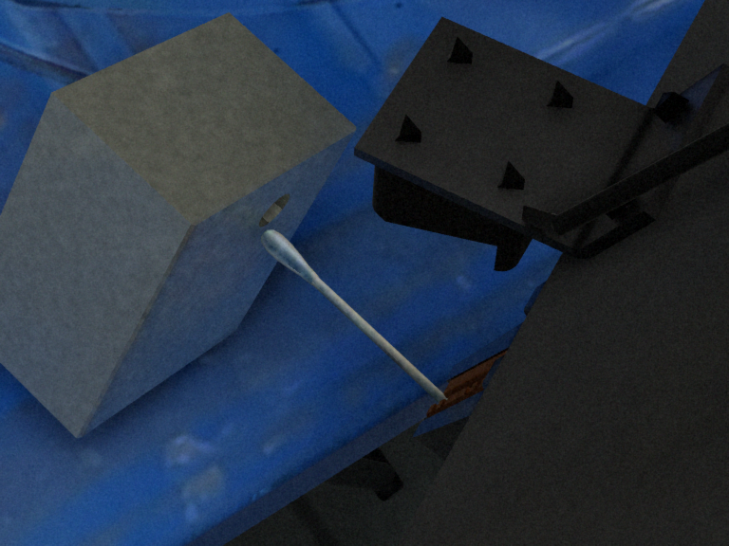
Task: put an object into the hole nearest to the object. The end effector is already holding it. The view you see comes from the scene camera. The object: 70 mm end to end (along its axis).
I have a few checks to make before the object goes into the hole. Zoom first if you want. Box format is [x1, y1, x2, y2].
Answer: [230, 170, 420, 360]
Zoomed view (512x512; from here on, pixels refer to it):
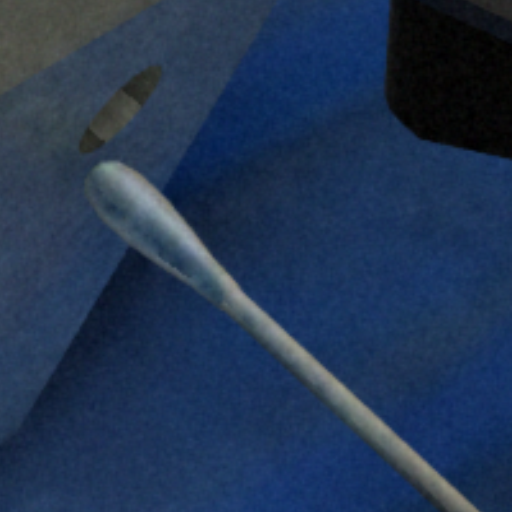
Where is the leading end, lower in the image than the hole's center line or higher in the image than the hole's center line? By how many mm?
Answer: 4.8 mm lower
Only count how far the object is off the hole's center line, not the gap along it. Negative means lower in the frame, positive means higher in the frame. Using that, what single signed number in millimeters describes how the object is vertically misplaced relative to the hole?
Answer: -4.8 mm
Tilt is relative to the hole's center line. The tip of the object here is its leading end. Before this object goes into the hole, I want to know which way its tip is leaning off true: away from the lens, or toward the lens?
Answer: Away from the lens
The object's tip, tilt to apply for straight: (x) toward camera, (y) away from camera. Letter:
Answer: x
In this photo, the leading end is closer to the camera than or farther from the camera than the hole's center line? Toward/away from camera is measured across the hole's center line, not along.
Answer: Farther
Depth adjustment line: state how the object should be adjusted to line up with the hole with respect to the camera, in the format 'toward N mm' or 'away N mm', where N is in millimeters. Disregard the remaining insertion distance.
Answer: toward 1.9 mm
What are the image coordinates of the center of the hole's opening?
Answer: (120, 109)
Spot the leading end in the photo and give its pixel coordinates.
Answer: (93, 171)
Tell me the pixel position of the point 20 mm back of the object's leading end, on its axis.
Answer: (277, 341)
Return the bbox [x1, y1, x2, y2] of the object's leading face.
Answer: [74, 151, 112, 190]
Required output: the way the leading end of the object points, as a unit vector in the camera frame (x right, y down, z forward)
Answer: [-0.70, -0.64, 0.31]
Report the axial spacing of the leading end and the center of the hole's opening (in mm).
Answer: 1.3
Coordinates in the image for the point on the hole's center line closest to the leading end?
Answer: (132, 120)
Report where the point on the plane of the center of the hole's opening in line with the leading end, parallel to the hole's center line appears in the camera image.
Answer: (81, 160)
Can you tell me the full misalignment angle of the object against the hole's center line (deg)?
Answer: 7
